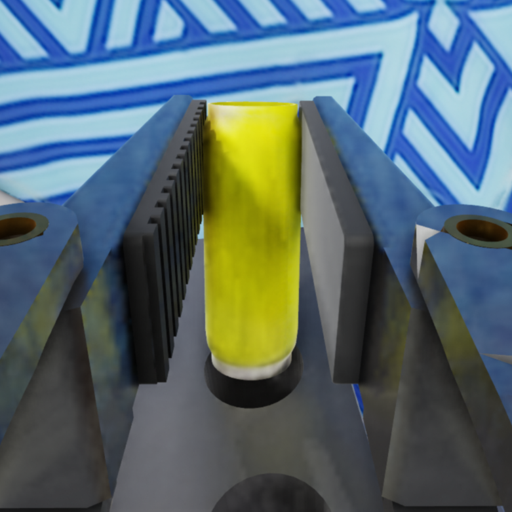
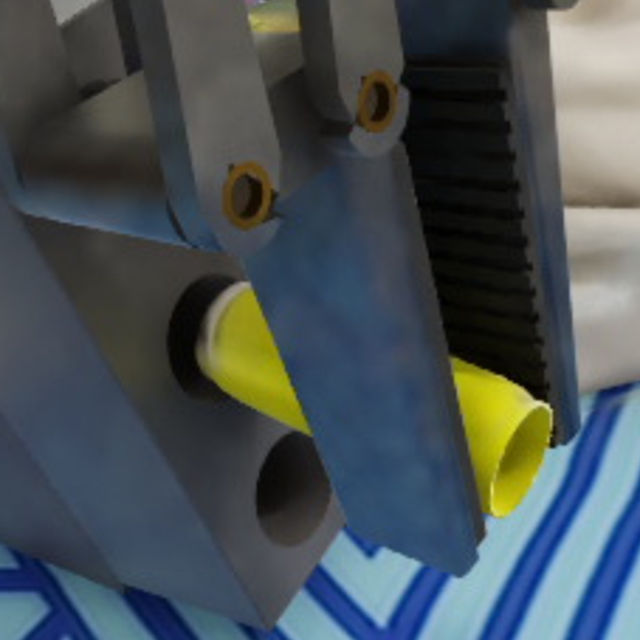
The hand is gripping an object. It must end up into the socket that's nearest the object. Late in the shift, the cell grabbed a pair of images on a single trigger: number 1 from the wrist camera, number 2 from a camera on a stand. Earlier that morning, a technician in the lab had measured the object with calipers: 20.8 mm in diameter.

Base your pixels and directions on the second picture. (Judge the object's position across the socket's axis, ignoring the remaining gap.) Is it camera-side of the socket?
Yes.
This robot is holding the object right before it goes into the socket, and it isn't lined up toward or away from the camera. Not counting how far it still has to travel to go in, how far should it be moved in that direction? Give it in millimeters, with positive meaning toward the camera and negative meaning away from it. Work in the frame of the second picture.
-1 mm
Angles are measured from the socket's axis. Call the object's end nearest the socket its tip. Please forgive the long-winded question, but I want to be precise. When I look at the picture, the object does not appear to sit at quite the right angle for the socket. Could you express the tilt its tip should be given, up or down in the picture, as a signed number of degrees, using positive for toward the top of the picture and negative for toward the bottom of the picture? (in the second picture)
-16°
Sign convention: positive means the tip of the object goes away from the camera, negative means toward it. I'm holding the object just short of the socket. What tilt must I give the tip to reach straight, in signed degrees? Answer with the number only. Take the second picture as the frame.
6
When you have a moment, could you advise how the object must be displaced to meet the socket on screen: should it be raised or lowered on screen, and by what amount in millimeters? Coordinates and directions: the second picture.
Lowered, 2 mm
